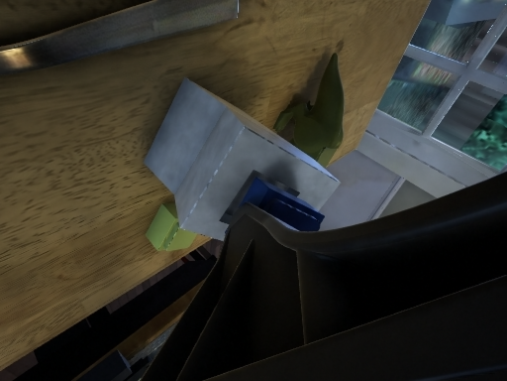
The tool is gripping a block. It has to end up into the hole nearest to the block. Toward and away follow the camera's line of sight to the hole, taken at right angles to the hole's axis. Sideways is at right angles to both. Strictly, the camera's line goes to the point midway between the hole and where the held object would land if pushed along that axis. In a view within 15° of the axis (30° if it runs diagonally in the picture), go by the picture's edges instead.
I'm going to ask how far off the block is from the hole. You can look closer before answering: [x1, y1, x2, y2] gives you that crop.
[170, 130, 330, 290]
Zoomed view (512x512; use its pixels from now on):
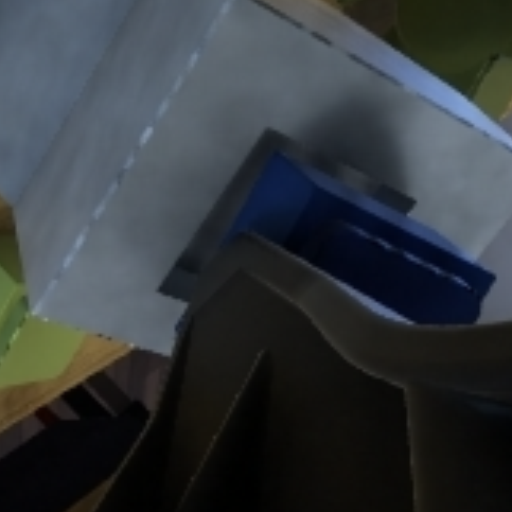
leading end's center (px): (309, 279)
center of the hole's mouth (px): (290, 245)
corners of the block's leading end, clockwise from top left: (274, 147), (438, 231), (340, 396), (173, 329)
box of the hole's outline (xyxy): [155, 126, 417, 344]
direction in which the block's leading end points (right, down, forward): [-0.27, -0.30, 0.92]
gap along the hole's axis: 9 mm

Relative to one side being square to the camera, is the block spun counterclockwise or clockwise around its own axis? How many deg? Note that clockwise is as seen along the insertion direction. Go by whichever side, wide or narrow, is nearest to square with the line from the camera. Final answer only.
23° counterclockwise

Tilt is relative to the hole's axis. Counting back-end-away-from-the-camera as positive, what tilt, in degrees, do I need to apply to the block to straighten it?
13 degrees

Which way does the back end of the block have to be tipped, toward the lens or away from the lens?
Away from the lens
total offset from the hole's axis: 1 mm
